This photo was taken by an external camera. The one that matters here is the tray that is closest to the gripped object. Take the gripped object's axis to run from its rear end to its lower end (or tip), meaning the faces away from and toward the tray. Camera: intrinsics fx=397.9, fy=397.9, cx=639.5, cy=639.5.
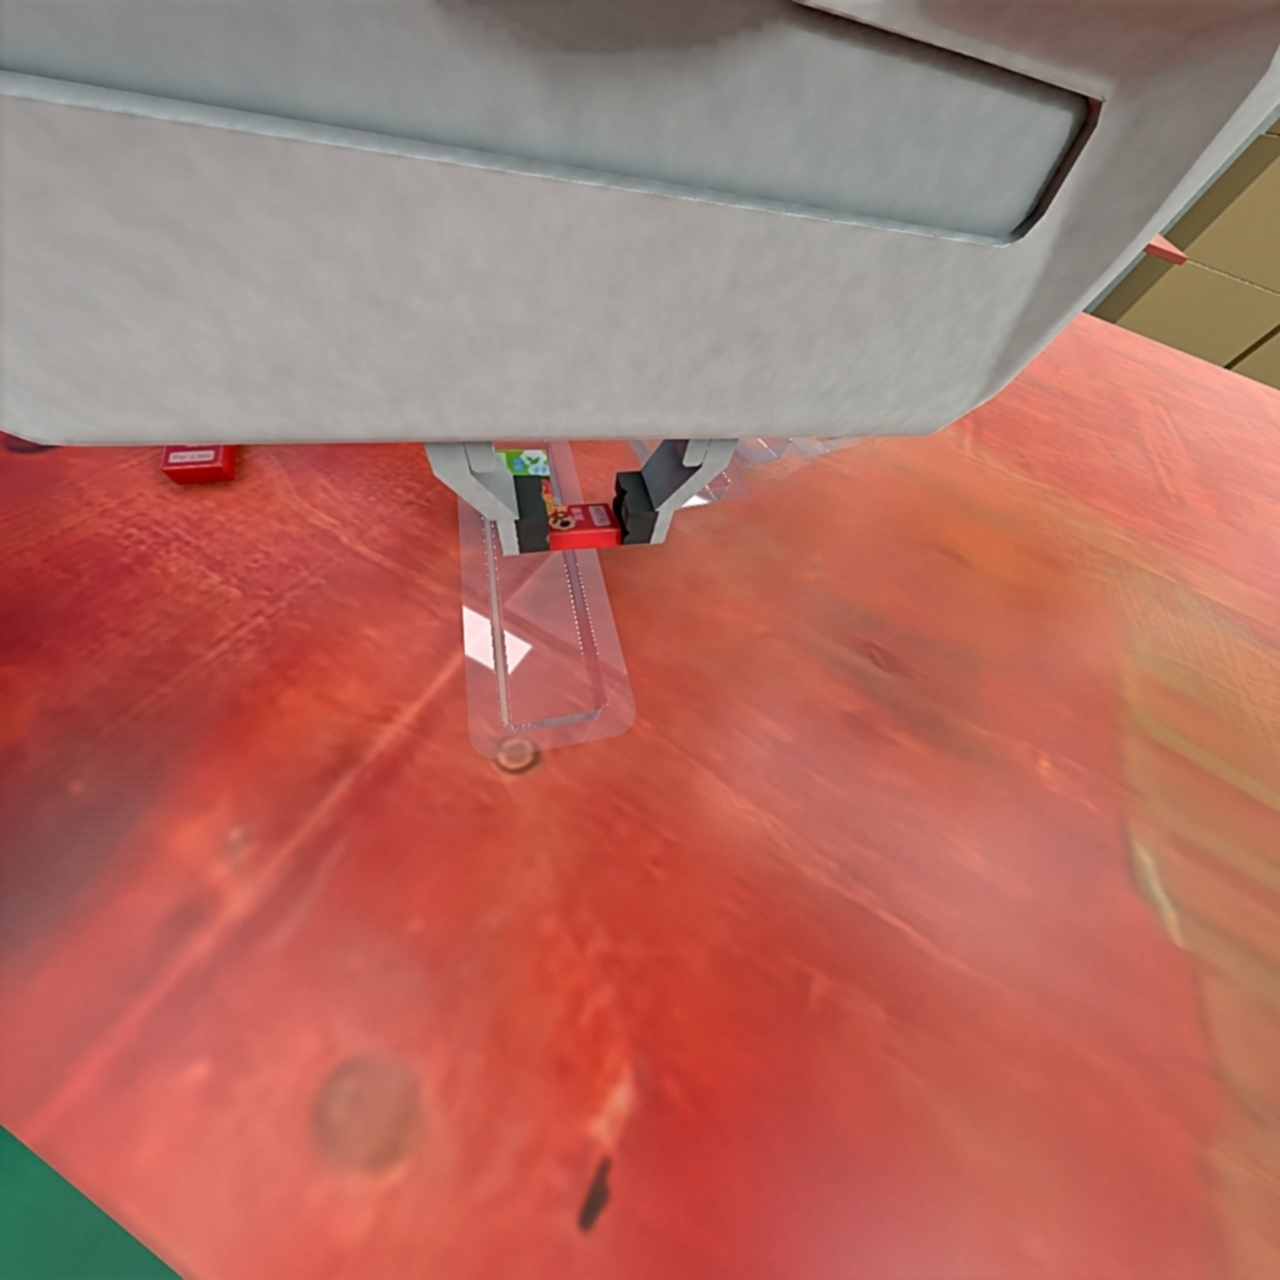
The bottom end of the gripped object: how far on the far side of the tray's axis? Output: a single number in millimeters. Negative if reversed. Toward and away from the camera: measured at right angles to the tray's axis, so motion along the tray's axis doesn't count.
3.7
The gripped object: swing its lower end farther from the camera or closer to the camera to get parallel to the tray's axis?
farther
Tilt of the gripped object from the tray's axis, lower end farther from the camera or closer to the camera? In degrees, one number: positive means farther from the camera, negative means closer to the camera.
-10
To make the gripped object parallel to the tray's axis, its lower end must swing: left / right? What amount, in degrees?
left, 3°
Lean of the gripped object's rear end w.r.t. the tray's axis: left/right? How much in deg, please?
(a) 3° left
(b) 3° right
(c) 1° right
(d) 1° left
a
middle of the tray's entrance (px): (531, 550)
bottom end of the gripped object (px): (582, 534)
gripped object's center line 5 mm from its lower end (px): (582, 522)
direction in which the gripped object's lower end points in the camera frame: [-0.12, 0.64, 0.76]
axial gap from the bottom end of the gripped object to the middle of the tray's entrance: 5.4 mm
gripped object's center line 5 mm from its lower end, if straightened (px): (583, 523)
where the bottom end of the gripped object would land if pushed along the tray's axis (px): (581, 545)
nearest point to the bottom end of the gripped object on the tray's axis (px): (530, 539)
